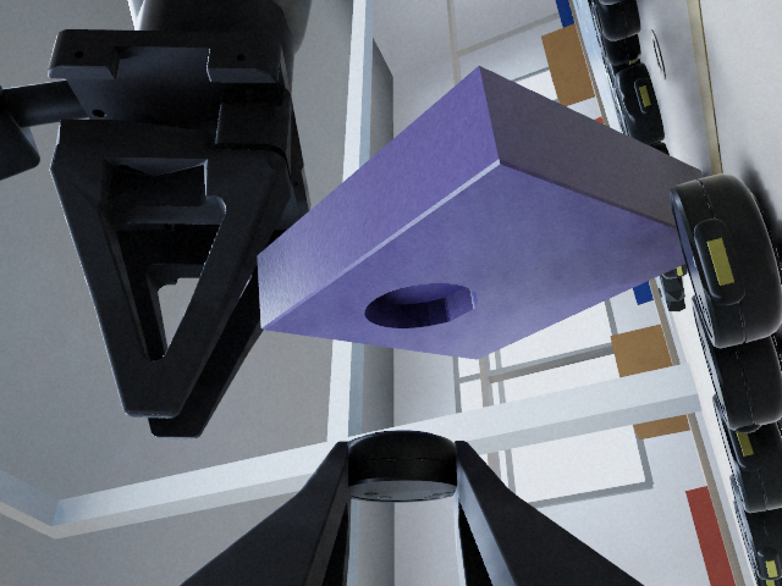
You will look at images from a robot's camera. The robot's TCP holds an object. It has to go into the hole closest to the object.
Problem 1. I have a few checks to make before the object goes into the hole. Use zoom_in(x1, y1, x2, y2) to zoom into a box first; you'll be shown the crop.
zoom_in(230, 200, 550, 520)
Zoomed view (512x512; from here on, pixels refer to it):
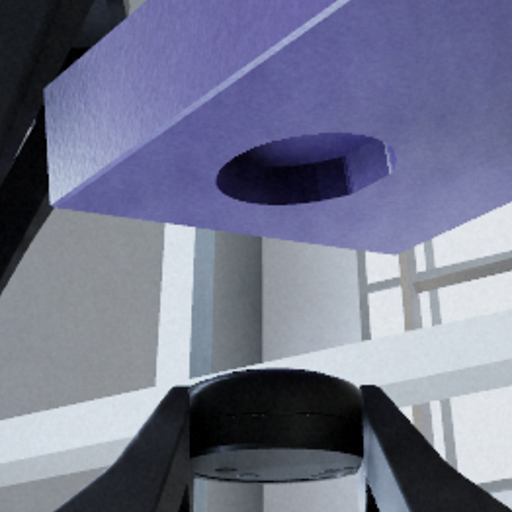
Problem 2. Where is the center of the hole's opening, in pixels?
(307, 171)
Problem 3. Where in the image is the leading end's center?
(271, 382)
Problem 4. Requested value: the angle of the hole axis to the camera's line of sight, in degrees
68.3°
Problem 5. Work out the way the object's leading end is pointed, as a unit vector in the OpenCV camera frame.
[-0.01, -0.91, 0.42]
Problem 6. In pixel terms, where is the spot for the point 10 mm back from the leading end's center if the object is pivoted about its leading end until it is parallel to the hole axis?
(280, 449)
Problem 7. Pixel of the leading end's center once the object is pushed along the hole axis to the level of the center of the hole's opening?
(243, 163)
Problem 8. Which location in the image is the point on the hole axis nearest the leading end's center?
(339, 383)
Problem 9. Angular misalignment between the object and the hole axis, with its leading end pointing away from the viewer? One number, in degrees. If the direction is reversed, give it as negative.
2.2
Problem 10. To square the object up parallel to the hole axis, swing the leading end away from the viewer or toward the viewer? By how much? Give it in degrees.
toward, 2.2°
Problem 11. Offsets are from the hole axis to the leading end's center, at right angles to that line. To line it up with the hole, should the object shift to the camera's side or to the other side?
the other side
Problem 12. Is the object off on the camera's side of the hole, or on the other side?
the camera's side
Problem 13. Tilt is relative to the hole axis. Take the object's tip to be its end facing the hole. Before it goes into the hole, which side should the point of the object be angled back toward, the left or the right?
It should be angled back toward the left.
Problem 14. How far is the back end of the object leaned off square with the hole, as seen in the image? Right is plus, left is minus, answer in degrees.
-6.0°
